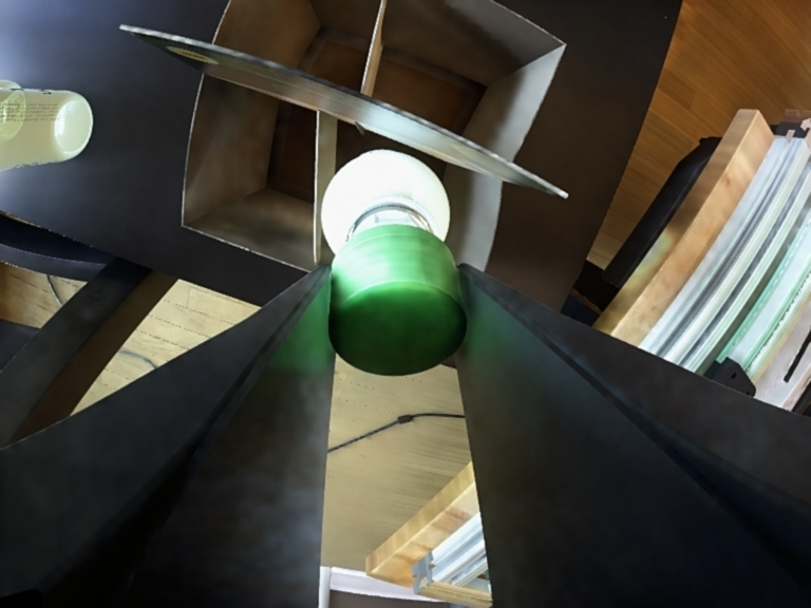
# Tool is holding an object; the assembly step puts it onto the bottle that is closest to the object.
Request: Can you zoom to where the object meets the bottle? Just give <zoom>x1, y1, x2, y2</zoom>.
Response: <zoom>270, 190, 490, 410</zoom>
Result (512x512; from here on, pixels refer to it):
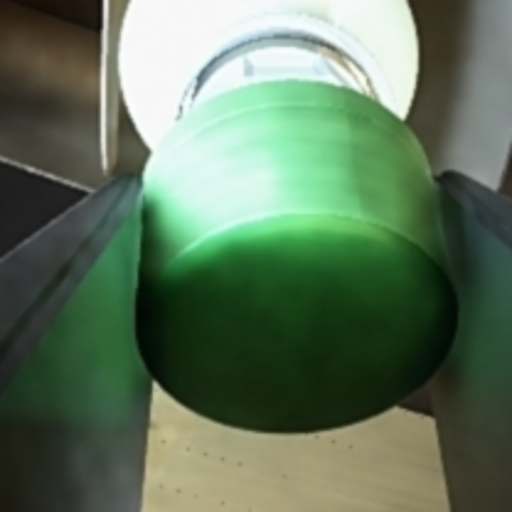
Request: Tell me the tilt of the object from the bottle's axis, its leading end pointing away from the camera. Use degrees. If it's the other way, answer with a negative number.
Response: -22
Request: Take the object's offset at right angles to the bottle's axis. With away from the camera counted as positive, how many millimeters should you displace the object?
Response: -0.7 mm
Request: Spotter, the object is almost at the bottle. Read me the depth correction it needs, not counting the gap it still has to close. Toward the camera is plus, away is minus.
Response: +0.7 mm
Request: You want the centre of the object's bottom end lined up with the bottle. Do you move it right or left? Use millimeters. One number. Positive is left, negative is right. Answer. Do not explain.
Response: -0.3
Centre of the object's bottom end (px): (286, 201)
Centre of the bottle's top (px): (287, 178)
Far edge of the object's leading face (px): (303, 302)
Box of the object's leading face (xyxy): [141, 77, 431, 304]
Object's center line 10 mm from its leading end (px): (293, 280)
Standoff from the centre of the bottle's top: 4.8 mm
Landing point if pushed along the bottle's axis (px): (284, 186)
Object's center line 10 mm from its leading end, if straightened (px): (292, 240)
